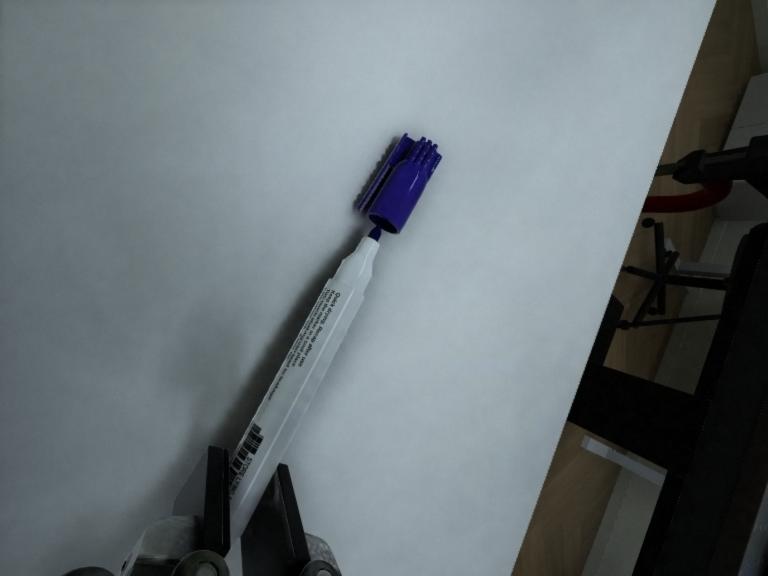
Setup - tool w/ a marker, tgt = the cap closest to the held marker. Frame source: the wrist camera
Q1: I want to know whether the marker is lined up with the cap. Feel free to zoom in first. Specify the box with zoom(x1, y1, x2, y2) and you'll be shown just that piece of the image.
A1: zoom(320, 190, 420, 290)
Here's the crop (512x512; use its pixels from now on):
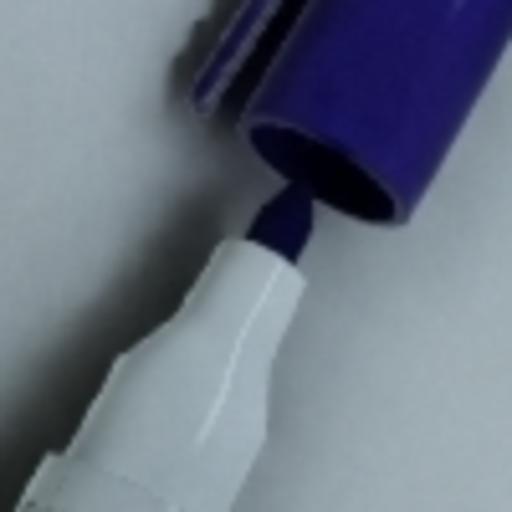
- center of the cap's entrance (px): x=322, y=174
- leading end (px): x=306, y=183
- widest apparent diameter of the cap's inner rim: 168 px
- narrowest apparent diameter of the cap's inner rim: 52 px
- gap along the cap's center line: 2 mm
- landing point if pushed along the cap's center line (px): x=318, y=161
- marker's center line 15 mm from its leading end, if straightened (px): x=210, y=347
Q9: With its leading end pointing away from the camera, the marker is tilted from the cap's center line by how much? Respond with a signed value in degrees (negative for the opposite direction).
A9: 4.5
